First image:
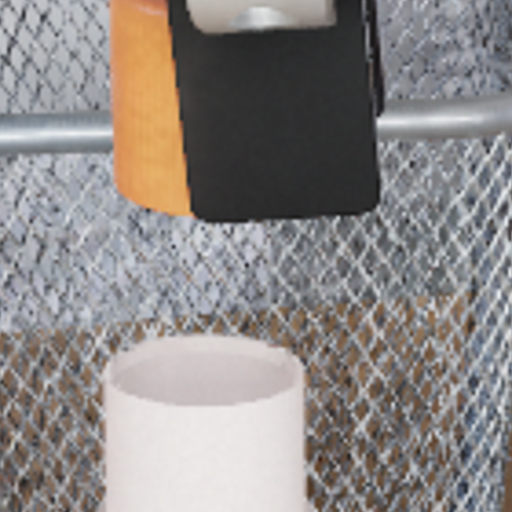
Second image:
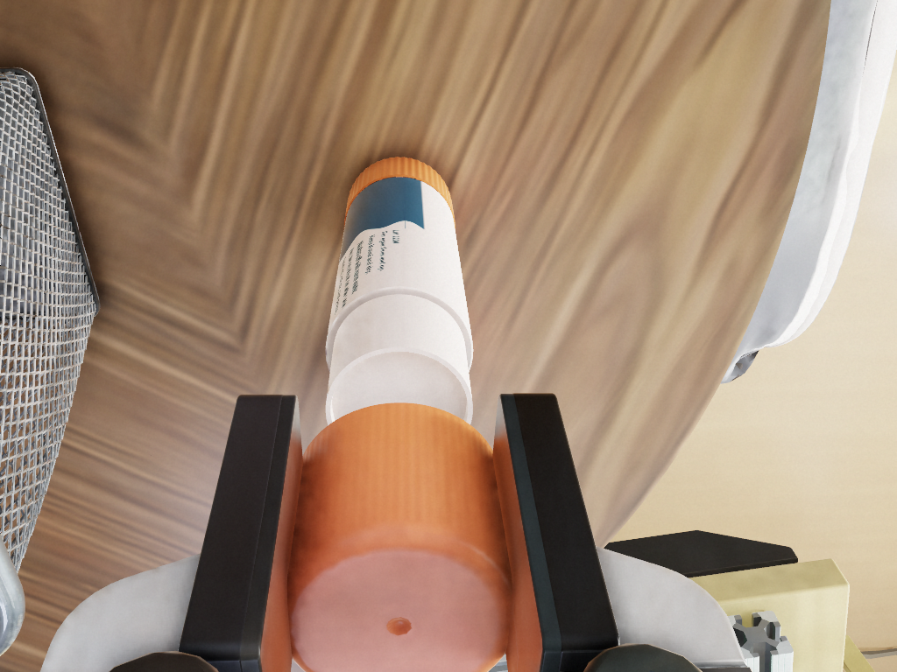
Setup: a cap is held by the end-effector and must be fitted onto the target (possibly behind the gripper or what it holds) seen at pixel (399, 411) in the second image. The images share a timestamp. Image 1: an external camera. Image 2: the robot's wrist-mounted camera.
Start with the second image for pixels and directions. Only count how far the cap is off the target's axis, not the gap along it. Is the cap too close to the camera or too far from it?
Too close
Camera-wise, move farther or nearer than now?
Farther
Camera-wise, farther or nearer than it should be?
Nearer
